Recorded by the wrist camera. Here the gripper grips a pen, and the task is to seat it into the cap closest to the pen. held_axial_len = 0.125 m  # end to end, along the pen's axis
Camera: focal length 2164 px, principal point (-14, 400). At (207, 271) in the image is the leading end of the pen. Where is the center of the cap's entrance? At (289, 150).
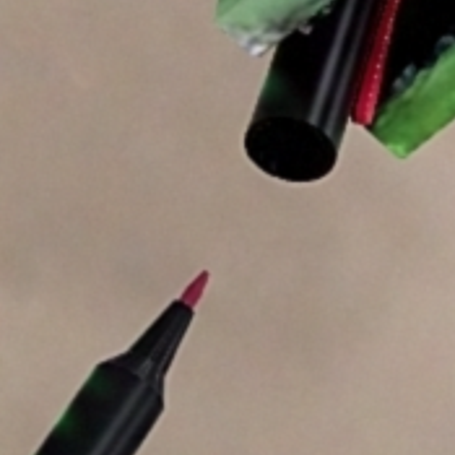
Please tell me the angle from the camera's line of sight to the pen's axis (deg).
65°
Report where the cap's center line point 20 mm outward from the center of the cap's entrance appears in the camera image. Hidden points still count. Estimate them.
(247, 283)
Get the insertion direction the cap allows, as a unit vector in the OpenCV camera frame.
[0.31, -0.79, 0.53]
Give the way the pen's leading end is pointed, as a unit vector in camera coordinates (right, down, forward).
[0.54, -0.78, 0.32]
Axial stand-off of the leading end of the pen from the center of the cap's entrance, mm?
24 mm
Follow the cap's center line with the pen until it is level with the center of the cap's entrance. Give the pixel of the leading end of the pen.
(261, 109)
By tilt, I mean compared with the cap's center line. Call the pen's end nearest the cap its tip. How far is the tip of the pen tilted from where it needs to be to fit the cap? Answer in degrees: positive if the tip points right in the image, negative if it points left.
+14°
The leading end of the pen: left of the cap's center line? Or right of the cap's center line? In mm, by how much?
Left, 4 mm
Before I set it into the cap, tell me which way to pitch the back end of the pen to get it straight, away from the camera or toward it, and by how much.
Toward the camera by 11°
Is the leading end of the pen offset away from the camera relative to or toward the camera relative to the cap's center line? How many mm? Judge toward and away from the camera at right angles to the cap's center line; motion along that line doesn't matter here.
Toward, 5 mm
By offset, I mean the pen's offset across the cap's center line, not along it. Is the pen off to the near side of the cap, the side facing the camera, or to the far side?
near
